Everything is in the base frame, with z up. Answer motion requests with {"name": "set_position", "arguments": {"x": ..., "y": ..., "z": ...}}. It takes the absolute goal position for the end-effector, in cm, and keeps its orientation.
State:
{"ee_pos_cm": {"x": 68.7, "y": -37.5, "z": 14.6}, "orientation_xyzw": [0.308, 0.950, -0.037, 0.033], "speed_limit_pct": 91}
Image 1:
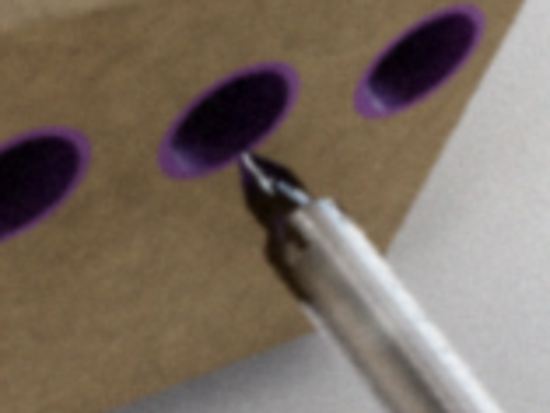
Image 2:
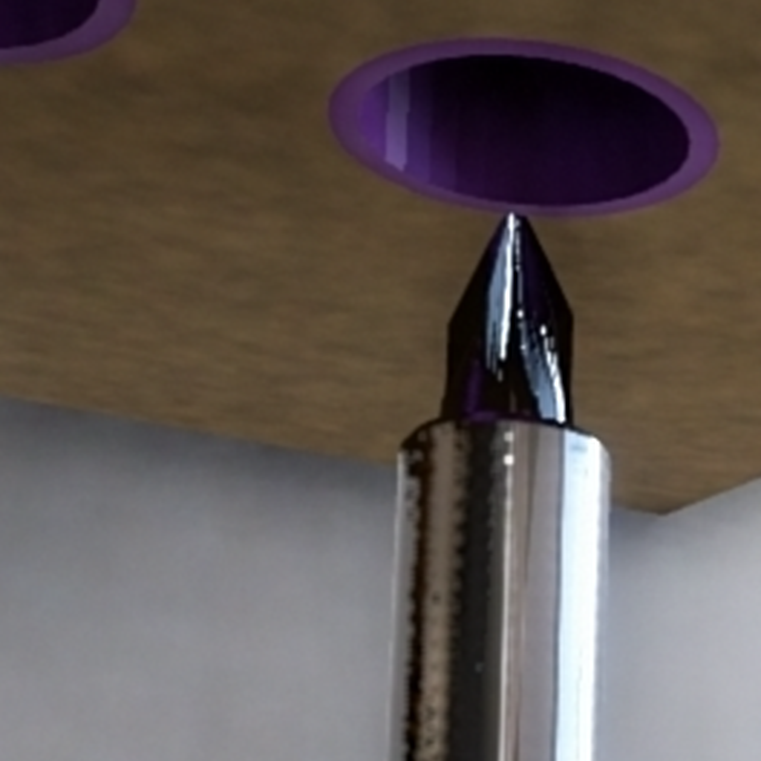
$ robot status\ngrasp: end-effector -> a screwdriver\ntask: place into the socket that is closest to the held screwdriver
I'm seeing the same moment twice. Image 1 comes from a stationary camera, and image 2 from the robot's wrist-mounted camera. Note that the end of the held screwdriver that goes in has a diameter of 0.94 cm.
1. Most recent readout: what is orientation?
[0.308, 0.950, -0.037, 0.033]
